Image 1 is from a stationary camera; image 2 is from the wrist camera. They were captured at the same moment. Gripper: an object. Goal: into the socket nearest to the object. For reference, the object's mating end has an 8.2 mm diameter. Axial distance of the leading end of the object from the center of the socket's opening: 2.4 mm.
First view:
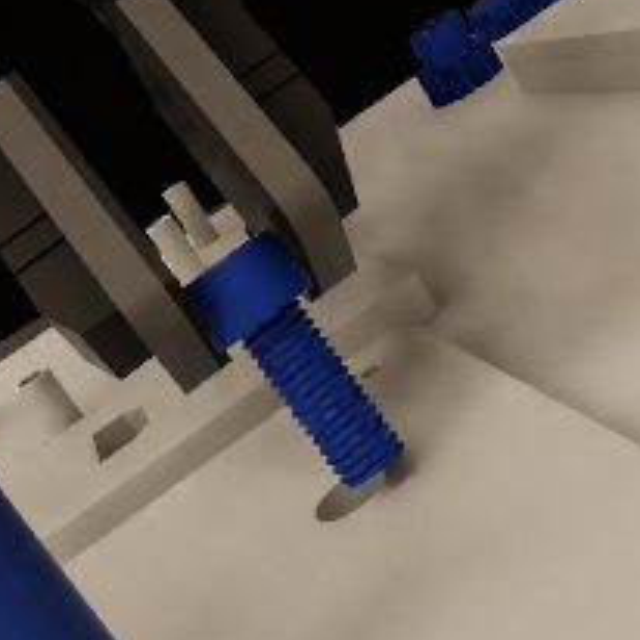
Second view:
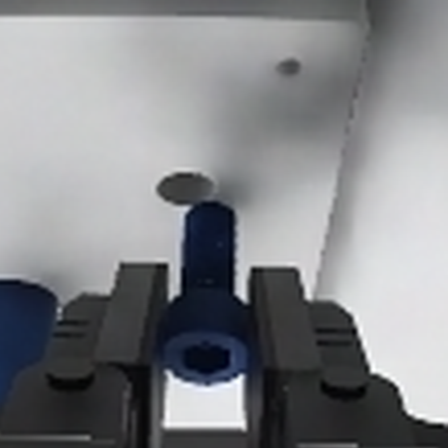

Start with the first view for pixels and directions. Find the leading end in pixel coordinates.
x=374, y=466

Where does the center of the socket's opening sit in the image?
x=349, y=493

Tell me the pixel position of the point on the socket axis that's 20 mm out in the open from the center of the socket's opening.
x=253, y=352

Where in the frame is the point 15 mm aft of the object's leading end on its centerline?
x=295, y=356

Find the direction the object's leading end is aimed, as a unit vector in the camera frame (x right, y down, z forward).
[0.59, 0.81, 0.01]

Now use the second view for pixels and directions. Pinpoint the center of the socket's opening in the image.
x=186, y=190

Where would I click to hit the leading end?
x=210, y=217

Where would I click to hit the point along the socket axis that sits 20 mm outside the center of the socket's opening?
x=184, y=303

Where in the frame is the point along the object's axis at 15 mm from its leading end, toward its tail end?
x=208, y=288

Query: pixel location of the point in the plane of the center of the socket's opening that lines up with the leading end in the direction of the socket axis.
x=210, y=204

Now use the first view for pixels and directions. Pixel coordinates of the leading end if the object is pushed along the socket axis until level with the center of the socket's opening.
x=386, y=484

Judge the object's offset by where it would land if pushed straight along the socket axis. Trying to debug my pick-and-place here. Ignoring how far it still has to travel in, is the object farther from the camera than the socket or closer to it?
Closer

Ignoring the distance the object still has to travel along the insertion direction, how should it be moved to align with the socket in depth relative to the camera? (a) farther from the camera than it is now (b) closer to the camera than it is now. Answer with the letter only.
a

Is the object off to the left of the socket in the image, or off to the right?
It's off to the right.

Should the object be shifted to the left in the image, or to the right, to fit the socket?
It should be shifted to the left.

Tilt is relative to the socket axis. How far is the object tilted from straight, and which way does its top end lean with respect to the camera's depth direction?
13 degrees, top end away from the camera

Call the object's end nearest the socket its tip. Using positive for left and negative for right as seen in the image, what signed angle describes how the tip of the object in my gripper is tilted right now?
-2°

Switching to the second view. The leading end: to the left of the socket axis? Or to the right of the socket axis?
right

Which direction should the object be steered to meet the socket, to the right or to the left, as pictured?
It should be steered to the left.
